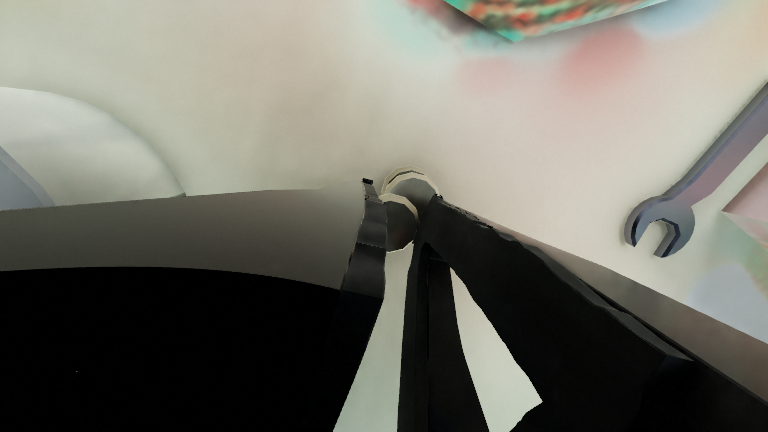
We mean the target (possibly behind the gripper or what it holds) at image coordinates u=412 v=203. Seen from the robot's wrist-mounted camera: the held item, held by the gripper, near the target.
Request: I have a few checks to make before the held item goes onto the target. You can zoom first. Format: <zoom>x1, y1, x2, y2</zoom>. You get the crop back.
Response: <zoom>330, 130, 490, 290</zoom>
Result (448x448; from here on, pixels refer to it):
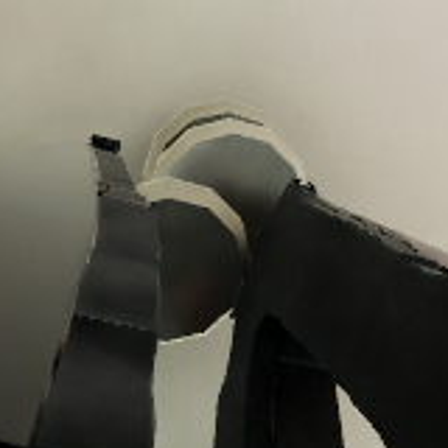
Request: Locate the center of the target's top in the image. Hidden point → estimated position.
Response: [231, 204]
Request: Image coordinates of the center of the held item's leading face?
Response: [164, 255]
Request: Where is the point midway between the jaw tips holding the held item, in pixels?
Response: [179, 224]
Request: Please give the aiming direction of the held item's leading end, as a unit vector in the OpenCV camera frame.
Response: [-0.04, -0.33, 0.94]
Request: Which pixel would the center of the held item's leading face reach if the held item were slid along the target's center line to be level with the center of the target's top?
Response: [163, 248]
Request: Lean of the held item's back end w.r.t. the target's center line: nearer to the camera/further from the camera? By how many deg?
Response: Further, 4.2°
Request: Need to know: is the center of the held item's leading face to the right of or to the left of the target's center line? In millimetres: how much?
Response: Left, 7.8 mm
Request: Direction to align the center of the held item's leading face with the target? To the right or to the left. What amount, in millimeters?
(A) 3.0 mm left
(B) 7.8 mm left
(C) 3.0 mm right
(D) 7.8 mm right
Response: D
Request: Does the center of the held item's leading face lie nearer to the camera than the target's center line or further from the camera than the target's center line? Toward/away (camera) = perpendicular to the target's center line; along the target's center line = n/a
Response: Further
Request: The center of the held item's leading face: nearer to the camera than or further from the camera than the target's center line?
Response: Further
